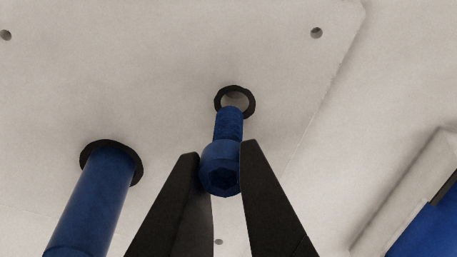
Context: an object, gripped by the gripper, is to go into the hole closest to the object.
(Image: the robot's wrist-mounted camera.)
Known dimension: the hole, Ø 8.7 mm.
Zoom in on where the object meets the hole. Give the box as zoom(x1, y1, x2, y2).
zoom(170, 60, 310, 200)
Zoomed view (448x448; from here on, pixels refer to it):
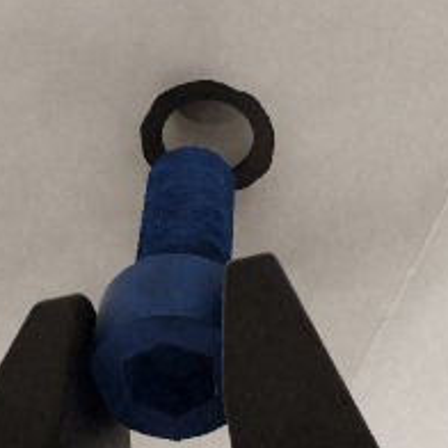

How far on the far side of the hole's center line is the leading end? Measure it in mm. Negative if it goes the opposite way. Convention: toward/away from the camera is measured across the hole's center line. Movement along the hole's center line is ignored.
2

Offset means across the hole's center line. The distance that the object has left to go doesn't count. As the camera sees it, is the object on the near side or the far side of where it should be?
the far side

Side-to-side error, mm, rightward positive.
-1 mm

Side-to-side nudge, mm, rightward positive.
1 mm
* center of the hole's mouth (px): (207, 140)
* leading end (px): (191, 180)
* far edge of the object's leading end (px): (188, 217)
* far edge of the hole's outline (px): (204, 178)
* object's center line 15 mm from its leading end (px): (180, 276)
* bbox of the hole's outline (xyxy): [161, 100, 253, 178]
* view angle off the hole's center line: 31.7°
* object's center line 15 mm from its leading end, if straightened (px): (183, 278)
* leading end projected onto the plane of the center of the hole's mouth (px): (193, 153)
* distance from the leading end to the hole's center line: 2 mm
